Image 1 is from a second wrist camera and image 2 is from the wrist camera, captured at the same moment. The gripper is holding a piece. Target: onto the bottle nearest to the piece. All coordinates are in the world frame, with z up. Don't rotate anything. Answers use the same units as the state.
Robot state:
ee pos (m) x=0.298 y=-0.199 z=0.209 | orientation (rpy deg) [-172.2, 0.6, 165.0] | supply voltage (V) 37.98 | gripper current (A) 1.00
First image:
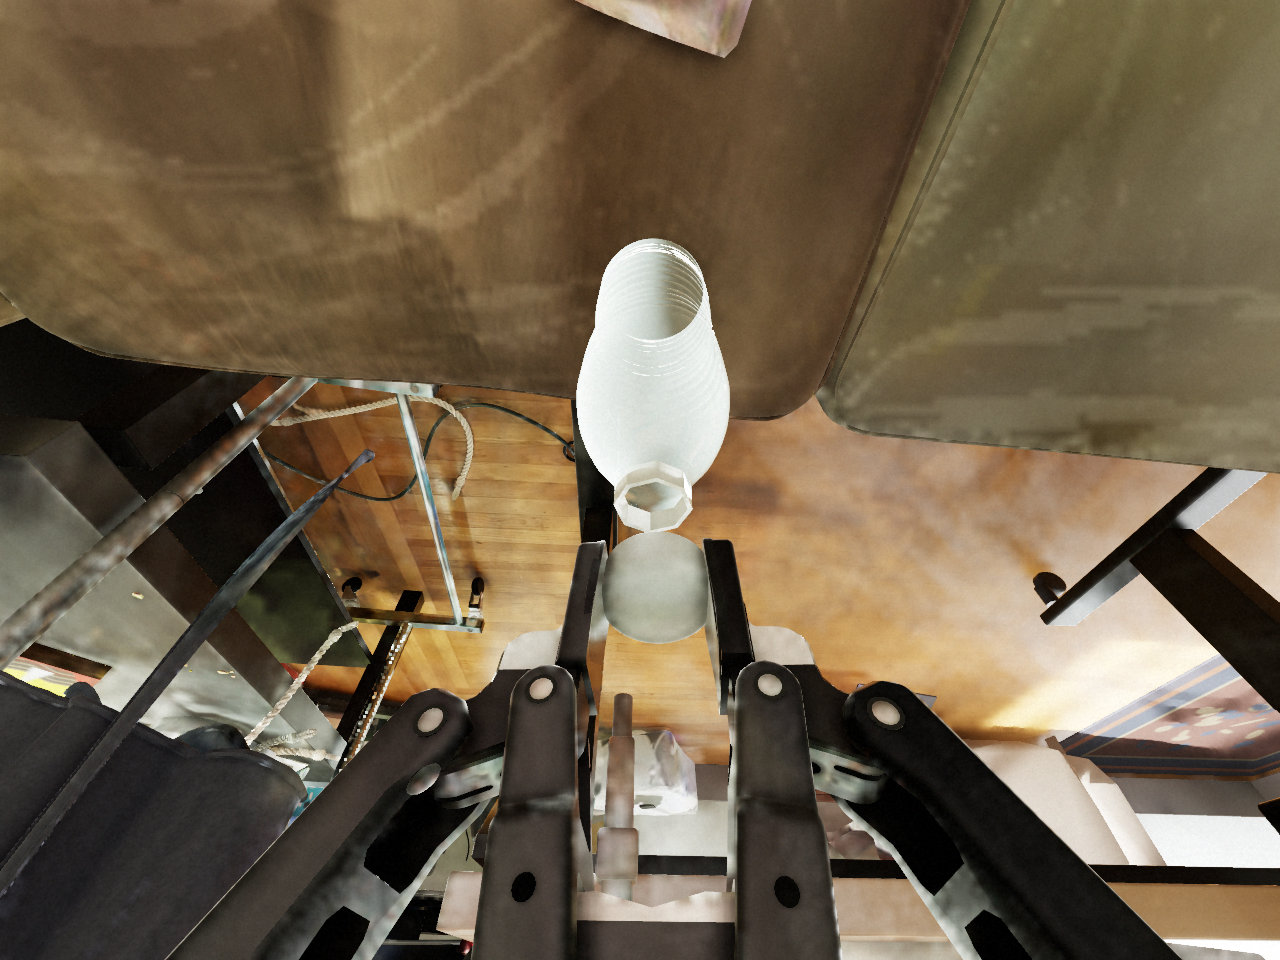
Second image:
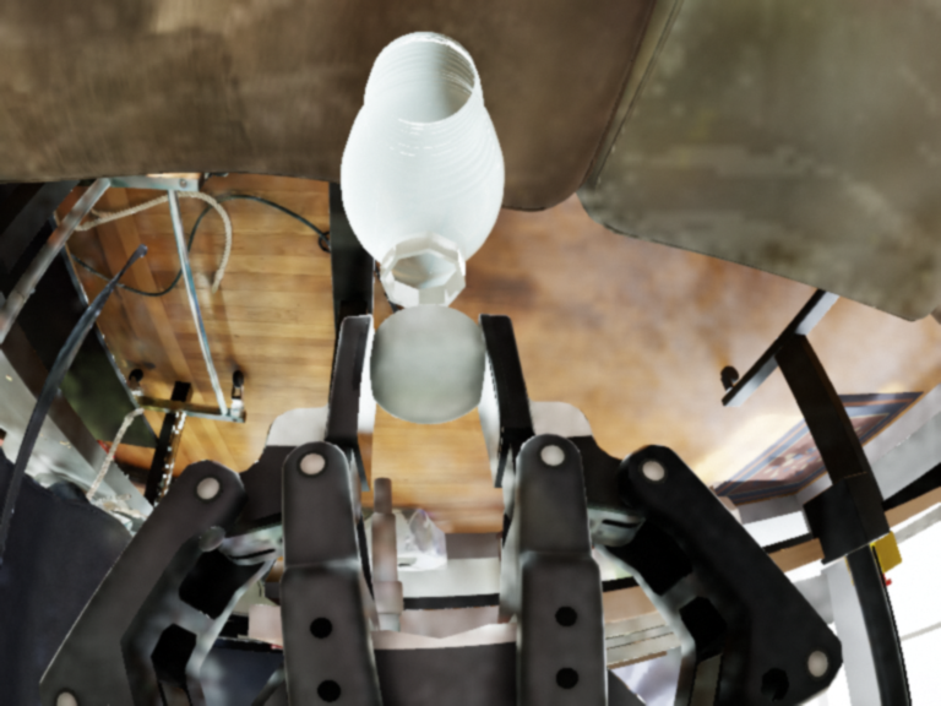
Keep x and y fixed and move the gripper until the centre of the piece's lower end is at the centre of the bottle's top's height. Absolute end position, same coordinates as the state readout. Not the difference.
x=0.298 y=-0.199 z=0.185
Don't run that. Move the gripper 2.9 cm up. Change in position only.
x=0.000 y=0.000 z=0.029
